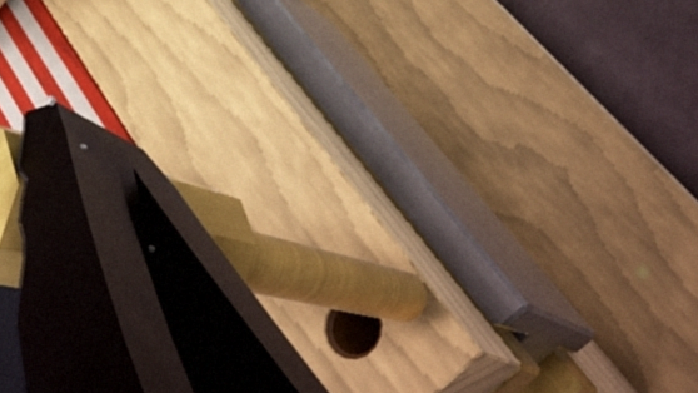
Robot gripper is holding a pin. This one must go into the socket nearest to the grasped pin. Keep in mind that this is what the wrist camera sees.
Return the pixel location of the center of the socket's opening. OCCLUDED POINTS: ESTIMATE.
(352, 327)

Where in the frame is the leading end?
(408, 298)

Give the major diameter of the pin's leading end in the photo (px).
51 px

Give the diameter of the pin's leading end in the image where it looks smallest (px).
46 px

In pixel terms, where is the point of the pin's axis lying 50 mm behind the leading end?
(156, 240)

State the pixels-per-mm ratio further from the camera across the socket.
7.3

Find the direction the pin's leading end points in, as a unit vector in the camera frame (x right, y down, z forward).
[0.61, 0.24, 0.75]

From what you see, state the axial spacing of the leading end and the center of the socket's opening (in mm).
1.7 mm

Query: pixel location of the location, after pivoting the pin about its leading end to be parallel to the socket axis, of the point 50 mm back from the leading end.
(163, 207)

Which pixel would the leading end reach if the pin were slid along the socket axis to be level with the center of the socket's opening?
(414, 300)

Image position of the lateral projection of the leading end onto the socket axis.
(346, 325)

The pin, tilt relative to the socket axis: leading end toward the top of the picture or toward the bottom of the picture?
up

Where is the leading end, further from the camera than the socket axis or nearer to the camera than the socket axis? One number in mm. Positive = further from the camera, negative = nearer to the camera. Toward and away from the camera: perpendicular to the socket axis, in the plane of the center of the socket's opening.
-6.9

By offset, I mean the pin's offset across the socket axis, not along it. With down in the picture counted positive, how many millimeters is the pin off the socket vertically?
-5.5 mm
